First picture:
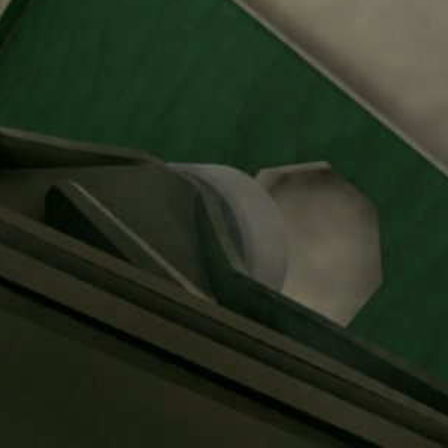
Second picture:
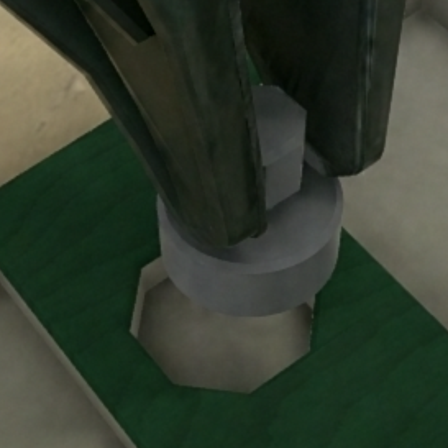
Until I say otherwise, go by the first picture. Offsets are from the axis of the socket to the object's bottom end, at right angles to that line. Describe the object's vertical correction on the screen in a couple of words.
Move it up

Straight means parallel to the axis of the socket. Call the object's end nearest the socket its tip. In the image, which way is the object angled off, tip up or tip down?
Tip up

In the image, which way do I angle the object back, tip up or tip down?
Tip down

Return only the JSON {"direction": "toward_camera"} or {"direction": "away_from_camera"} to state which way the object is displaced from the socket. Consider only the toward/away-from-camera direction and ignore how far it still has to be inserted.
{"direction": "away_from_camera"}
